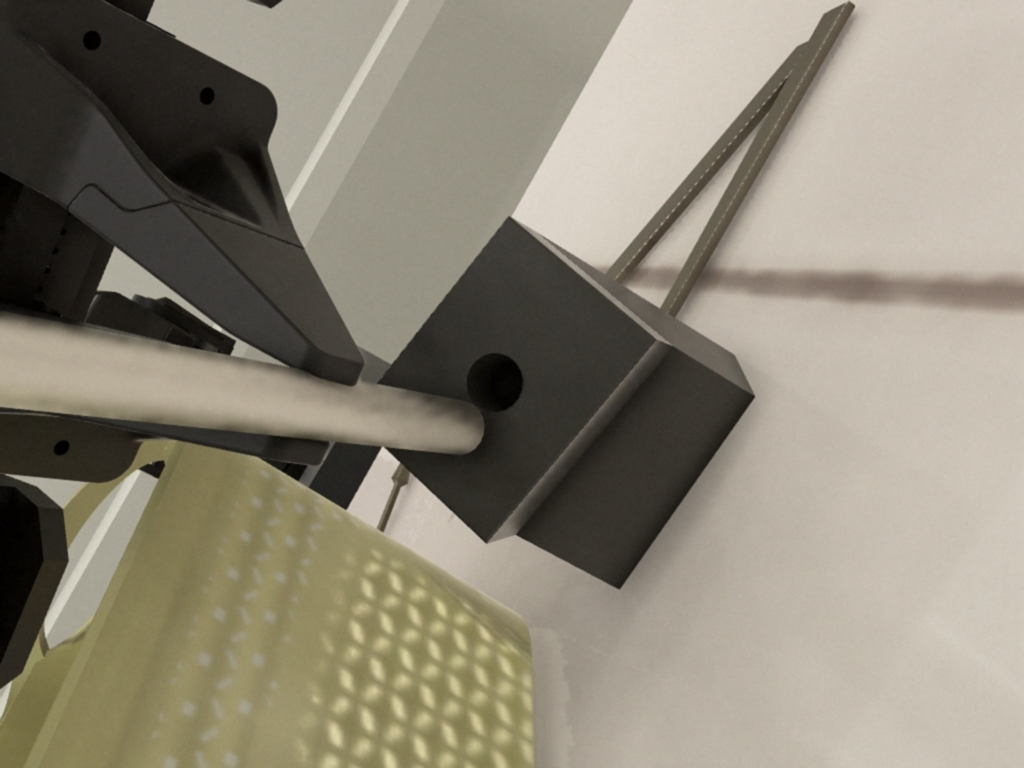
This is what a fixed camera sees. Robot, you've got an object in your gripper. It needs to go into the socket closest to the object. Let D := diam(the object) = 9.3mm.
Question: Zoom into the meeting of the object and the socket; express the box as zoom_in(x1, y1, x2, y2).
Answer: zoom_in(290, 280, 570, 560)
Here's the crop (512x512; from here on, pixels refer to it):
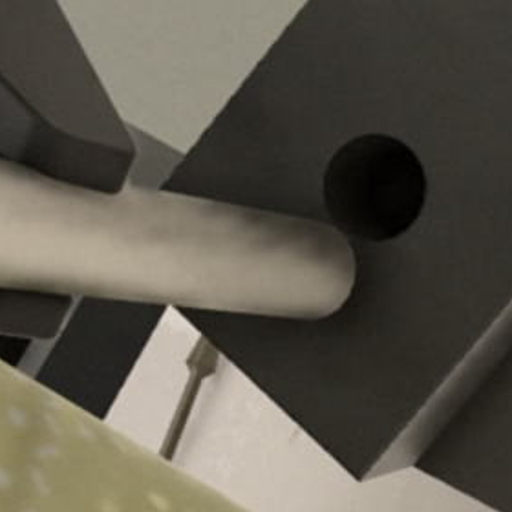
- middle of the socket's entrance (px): [373, 187]
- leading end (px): [316, 271]
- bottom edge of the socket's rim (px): [370, 242]
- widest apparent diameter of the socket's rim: 108 px
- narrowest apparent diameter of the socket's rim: 102 px
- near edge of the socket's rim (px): [425, 190]
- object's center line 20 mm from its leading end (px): [206, 254]
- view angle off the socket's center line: 18°
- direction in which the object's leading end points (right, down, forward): [0.44, 0.11, 0.89]
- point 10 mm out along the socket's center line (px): [340, 183]
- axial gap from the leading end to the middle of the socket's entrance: 5 mm
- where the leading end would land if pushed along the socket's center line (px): [335, 270]
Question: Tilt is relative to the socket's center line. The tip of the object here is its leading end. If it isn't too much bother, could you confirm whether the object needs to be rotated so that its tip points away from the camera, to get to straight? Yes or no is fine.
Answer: Yes
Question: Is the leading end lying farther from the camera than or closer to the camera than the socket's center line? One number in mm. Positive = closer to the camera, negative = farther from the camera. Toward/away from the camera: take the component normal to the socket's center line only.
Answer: -3
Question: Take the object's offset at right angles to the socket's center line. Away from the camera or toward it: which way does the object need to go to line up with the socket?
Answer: toward
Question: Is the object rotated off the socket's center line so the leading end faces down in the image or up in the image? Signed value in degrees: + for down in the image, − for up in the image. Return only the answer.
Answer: 4
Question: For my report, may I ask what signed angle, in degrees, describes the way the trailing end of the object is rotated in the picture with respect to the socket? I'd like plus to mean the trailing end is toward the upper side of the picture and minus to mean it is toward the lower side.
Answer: +4°
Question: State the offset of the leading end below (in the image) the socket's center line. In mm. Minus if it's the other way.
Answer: 8
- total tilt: 10°
